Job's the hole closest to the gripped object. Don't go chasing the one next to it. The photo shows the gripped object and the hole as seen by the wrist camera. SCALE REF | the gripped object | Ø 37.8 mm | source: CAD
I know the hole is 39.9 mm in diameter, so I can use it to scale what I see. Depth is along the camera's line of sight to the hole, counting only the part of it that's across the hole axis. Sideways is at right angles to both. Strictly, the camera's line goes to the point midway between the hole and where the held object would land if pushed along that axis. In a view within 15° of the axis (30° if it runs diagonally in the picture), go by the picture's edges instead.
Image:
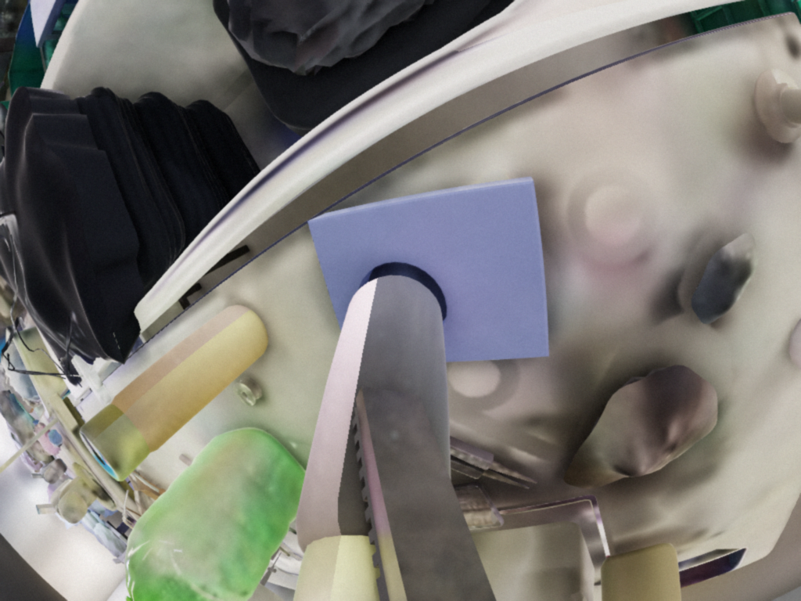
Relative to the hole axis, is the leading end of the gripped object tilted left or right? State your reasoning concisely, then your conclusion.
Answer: Leading end at (394, 315)
50 mm back along its center line: (386, 396)
If it were straight, that would be at (344, 391)
The difference has a component of 37.5 px right
At about 3.41 px/mm, that's 37.5 / 3.41 = 11.0 mm
Its rear end leans asin(11.0 / 50) = 13° that way, so its leading end points left
Answer: Left

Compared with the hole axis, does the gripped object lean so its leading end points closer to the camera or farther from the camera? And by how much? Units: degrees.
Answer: Farther, 8°
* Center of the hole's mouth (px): (400, 306)
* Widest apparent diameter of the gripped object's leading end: 88 px
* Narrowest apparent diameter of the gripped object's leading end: 78 px
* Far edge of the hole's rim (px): (379, 337)
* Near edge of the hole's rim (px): (424, 270)
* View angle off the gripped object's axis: 28°
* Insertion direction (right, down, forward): [0.29, -0.41, 0.86]
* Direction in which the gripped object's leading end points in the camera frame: [0.04, -0.43, 0.90]
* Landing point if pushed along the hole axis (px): (400, 306)
